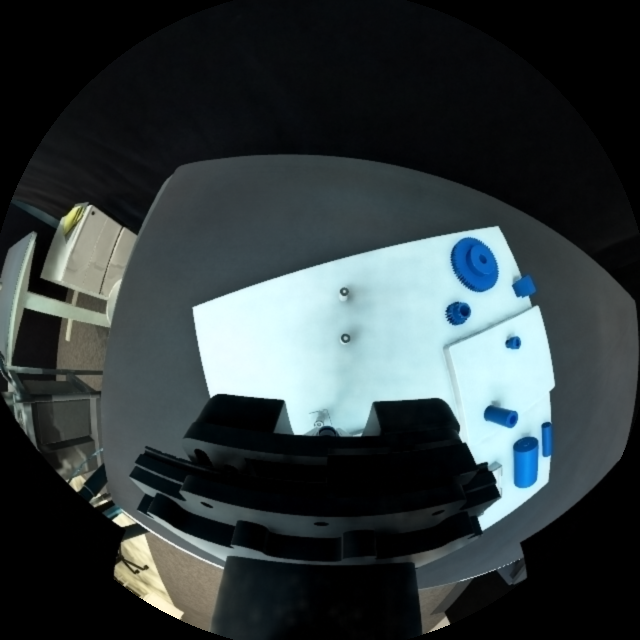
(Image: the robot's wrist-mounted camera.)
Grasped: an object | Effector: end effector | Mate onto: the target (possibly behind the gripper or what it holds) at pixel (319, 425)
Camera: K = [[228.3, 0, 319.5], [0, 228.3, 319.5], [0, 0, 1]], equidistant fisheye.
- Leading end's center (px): [327, 433]
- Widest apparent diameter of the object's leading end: 20 px
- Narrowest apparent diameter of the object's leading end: 17 px
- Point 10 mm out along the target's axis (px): [318, 428]
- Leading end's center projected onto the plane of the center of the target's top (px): [327, 426]
